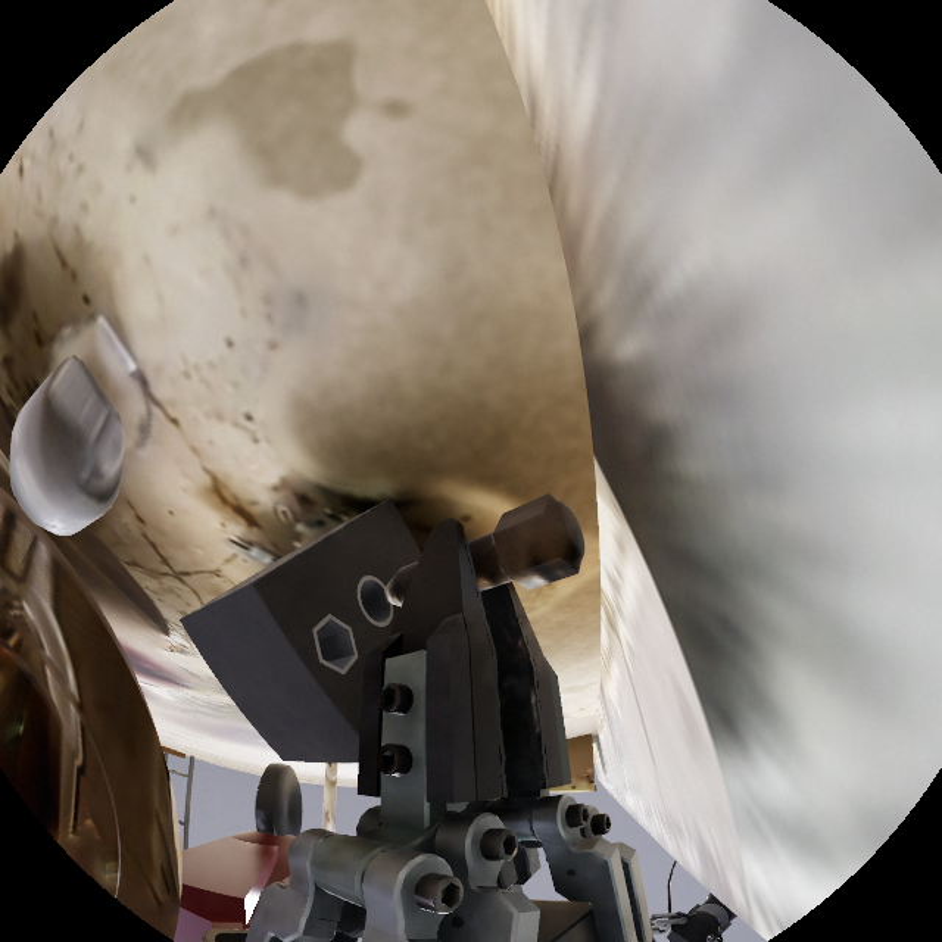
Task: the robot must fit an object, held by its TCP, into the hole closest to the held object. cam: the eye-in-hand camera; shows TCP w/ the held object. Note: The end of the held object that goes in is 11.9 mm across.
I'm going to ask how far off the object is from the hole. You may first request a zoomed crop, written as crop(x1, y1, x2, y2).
crop(270, 450, 520, 700)
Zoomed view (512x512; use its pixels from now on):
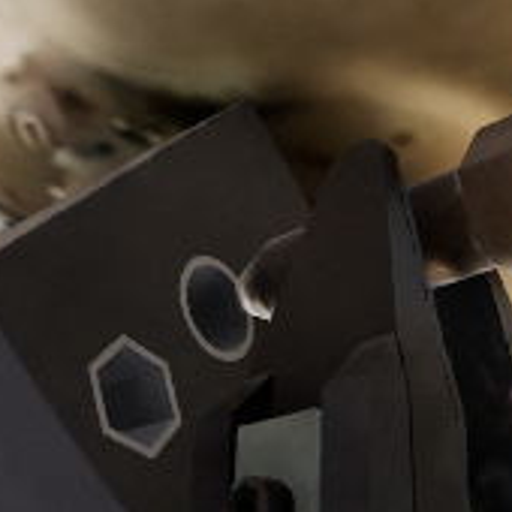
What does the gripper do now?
Swing the object's tail end 2° toward the top of the picture and 10° to the far side, pivoting on its leading end. Shift the object 6 mm to the far side. Then guide it straight in.
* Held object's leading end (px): [248, 294]
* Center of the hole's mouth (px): [218, 307]
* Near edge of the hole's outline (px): [191, 317]
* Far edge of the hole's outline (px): [242, 298]
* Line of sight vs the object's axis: 45°
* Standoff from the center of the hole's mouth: 10 mm
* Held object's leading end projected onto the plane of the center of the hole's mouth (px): [192, 315]
